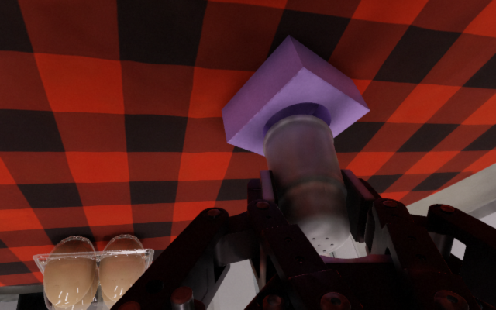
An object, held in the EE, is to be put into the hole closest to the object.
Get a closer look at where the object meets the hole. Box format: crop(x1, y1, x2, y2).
crop(160, 30, 420, 290)
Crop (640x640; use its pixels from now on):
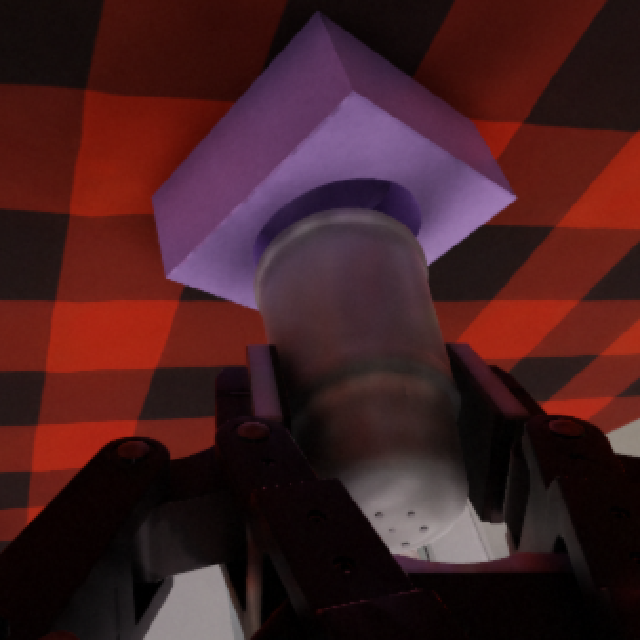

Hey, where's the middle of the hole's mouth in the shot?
(337, 242)

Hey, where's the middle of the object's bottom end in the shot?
(338, 278)

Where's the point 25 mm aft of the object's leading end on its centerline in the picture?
(353, 346)

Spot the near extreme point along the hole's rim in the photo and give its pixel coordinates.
(318, 186)

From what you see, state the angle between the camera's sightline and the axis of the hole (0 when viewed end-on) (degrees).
52°

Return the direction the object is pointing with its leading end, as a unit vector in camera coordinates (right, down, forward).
[-0.01, -0.64, 0.76]

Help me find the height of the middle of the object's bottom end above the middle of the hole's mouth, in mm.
8 mm

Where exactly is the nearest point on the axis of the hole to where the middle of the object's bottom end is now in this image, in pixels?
(345, 266)

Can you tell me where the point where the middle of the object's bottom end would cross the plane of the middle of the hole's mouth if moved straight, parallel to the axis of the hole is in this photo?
(330, 254)

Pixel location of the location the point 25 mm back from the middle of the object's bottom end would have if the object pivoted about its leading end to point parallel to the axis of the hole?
(367, 361)

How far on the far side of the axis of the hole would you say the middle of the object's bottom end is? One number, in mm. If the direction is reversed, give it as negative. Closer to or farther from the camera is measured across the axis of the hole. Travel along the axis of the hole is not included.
+4

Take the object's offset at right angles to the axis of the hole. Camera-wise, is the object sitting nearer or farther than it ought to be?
farther

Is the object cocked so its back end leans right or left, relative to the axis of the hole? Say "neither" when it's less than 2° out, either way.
Left

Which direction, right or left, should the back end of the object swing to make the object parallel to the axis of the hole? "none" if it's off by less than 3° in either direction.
Right

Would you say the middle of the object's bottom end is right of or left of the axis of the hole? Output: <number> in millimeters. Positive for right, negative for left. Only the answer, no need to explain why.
-3

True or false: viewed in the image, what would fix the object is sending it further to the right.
True

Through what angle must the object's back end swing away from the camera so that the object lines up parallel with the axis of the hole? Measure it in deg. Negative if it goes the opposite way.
+16

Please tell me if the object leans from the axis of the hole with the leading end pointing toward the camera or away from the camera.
Away

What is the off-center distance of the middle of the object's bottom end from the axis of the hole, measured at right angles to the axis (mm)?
5 mm
